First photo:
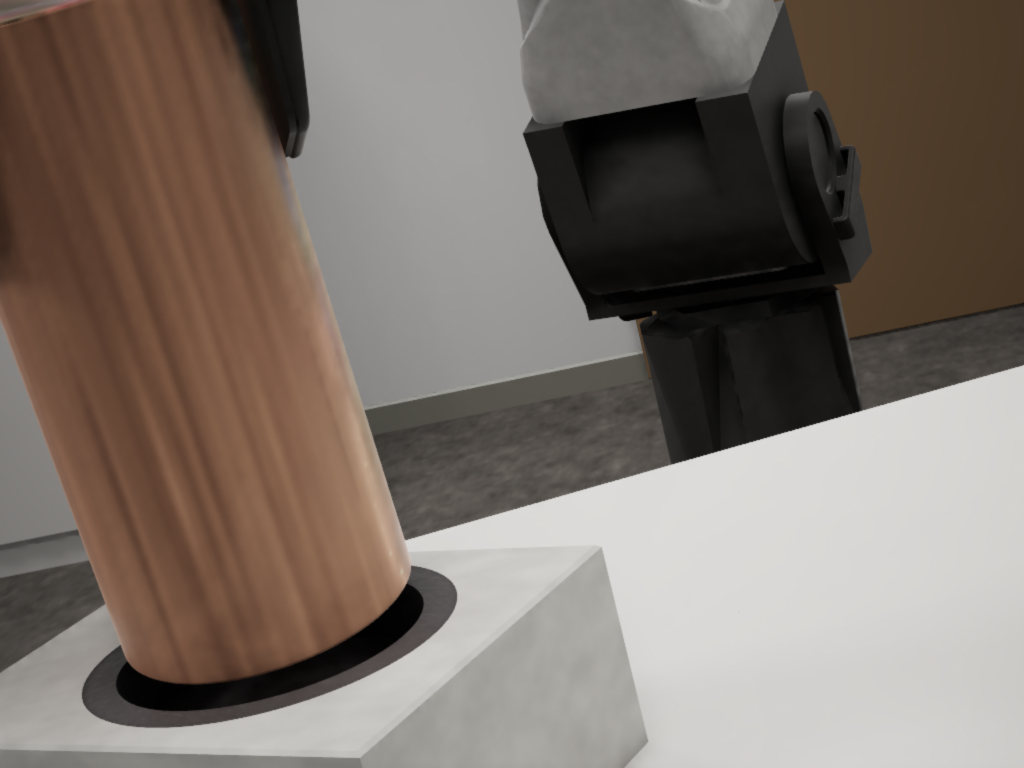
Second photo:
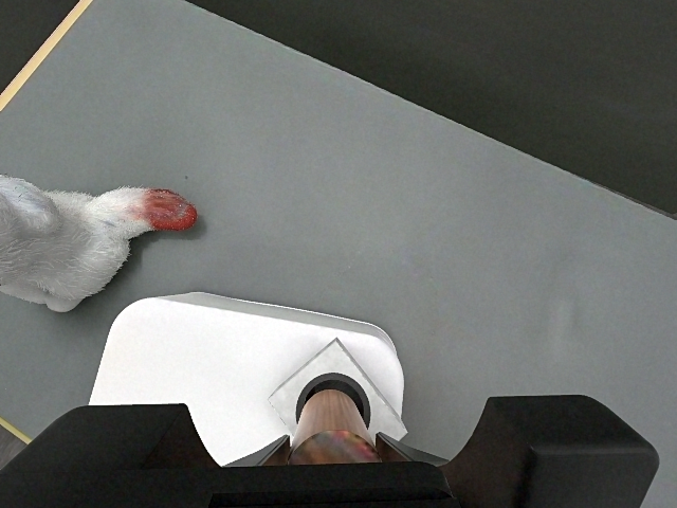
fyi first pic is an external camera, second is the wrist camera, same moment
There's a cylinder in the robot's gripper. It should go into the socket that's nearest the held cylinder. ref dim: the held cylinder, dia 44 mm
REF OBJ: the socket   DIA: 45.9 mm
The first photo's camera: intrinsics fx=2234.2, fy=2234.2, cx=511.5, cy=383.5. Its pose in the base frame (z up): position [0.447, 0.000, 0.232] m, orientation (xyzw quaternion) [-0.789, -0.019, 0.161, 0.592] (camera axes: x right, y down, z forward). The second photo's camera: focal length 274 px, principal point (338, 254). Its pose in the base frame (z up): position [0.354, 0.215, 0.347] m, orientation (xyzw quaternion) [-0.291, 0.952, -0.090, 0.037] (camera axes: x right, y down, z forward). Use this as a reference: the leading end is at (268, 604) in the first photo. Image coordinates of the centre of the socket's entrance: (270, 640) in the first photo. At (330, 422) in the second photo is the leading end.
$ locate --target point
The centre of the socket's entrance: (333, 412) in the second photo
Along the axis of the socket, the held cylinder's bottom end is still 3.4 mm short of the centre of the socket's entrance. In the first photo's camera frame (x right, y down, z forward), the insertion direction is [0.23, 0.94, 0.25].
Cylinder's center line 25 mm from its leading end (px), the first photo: (217, 454)
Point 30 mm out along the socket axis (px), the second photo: (331, 430)
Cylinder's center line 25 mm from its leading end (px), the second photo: (330, 433)
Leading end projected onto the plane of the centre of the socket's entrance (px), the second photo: (330, 420)
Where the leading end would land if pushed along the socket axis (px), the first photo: (274, 625)

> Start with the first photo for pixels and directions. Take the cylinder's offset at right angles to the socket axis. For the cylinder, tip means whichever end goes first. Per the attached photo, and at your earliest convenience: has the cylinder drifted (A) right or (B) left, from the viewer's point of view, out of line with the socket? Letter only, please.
A

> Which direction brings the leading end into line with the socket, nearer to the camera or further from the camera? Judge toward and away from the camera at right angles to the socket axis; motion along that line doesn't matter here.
Nearer

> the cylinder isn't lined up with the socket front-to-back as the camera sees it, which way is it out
back, away from the camera

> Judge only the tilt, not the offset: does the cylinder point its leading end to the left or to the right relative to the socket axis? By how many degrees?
3° right

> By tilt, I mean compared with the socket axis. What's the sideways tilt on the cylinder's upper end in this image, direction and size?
Left, 3°

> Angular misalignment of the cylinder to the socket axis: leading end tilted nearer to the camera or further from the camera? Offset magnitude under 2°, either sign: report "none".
Further

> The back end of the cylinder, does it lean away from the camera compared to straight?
No

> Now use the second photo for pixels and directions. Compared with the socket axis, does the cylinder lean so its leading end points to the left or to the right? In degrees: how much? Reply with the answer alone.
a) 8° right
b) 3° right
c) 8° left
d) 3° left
d

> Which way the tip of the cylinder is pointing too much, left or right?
It points too much to the left.

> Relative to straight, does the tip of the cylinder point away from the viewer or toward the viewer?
away
